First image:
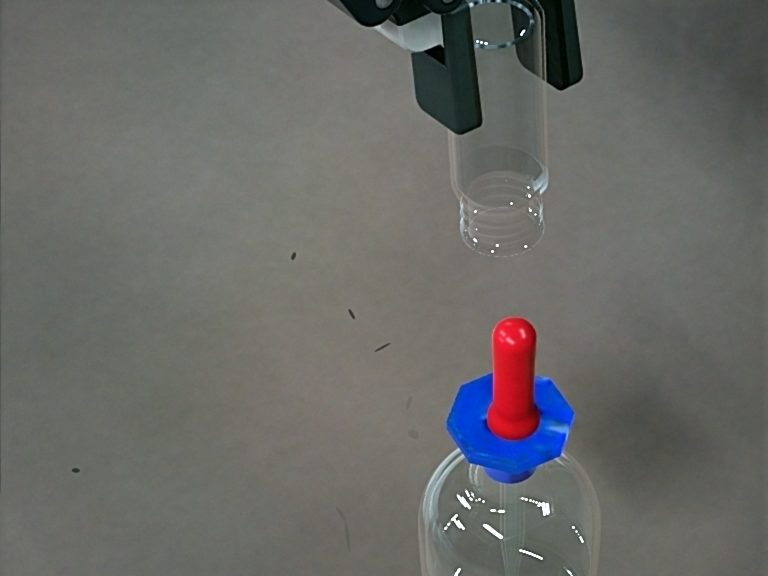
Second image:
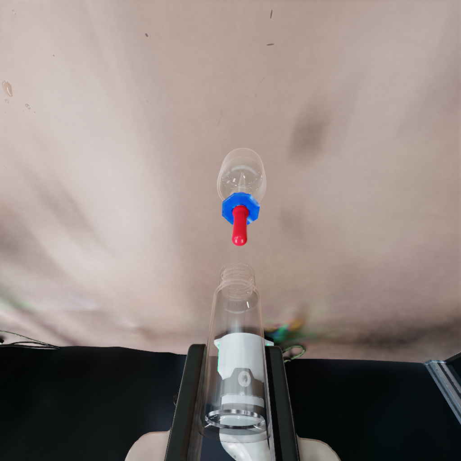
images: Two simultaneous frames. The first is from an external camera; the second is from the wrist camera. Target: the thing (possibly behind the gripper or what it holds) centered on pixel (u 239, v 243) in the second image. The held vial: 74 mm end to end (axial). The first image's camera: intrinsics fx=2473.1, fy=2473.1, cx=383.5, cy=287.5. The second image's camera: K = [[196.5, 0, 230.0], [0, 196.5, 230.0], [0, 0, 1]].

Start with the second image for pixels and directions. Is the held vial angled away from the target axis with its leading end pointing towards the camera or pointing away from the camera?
Away
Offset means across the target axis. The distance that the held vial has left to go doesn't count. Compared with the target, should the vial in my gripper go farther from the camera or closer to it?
It should go farther from the camera.
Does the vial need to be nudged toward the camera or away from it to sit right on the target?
Away from it
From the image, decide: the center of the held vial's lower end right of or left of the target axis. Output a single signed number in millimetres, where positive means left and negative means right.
0.4
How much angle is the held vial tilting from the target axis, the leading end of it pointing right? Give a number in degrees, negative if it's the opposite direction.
-1
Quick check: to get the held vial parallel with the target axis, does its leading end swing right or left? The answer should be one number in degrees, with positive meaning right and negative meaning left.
1
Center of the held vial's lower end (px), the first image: [502, 230]
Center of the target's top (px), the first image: [514, 325]
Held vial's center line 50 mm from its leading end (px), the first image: [495, 86]
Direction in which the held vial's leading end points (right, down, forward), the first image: [0.07, 0.74, 0.67]
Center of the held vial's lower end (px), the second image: [237, 273]
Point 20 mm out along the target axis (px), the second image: [238, 262]
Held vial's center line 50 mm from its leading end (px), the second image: [235, 357]
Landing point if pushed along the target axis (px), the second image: [239, 237]
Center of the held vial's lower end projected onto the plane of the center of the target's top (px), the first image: [502, 312]
